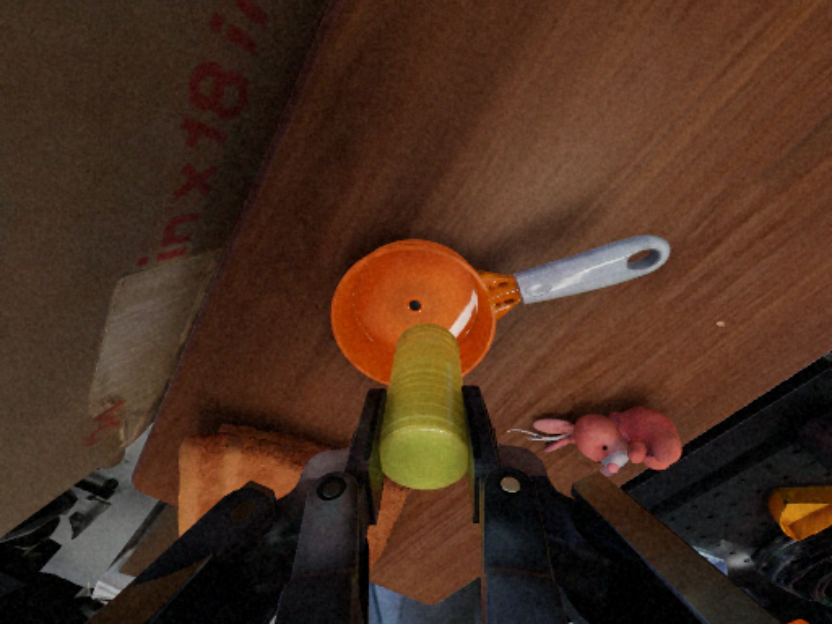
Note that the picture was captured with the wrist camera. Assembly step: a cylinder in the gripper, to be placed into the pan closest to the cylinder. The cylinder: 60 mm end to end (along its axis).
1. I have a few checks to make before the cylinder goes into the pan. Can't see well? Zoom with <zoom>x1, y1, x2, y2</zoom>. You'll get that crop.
<zoom>190, 130, 590, 530</zoom>
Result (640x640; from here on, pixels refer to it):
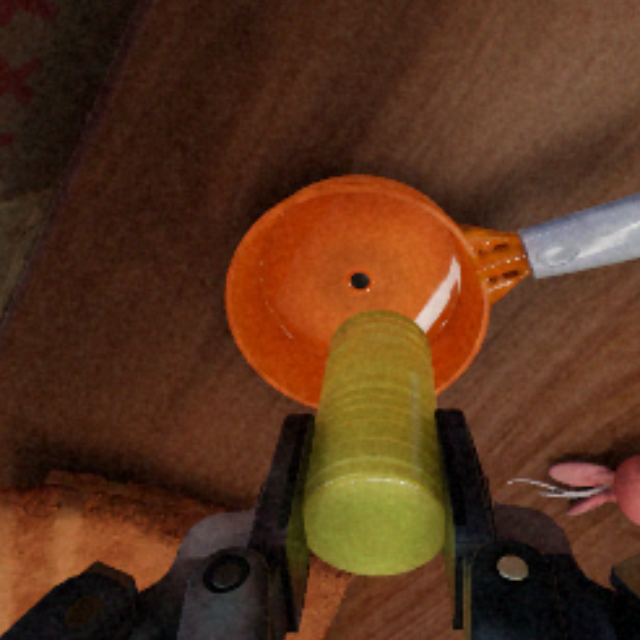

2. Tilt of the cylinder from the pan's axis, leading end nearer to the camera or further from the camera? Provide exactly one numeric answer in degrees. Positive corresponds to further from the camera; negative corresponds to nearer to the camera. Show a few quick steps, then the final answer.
If it were straight, the cylinder would be seen about 34° from end-on
It's seen about 35° from end-on
Its tail end leans 35 - 34 = 1° further from the camera, so its leading end points nearer to the camera
So: -1

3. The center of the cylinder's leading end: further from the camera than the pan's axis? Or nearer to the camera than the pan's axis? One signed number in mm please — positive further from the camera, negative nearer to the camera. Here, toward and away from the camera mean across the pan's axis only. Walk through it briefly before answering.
Leading end at [379, 352], pan at [356, 313]
Gap along the axis ≈ 28.2 mm
Pushed straight in, it lands at [381, 304]
Its miss has a component of 10.2 px nearer to the camera
Scale that way ≈ 2.59 px/mm
Offset = 10.2 / 2.59 = 3.9 mm
So: -3.9

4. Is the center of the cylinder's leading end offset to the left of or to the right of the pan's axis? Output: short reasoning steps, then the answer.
Leading end at [379, 352], pan at [356, 313]
Gap along the axis ≈ 28.2 mm
Pushed straight in, it lands at [381, 304]
Its miss has a component of 24.1 px to the right
Scale that way ≈ 2.98 px/mm
Offset = 24.1 / 2.98 = 8.1 mm
So: right
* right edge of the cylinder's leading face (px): [430, 355]
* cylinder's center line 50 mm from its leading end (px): [374, 489]
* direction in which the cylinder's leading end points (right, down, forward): [0.05, -0.47, 0.88]
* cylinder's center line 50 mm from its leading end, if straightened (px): [375, 486]
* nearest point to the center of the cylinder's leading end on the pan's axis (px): [350, 361]
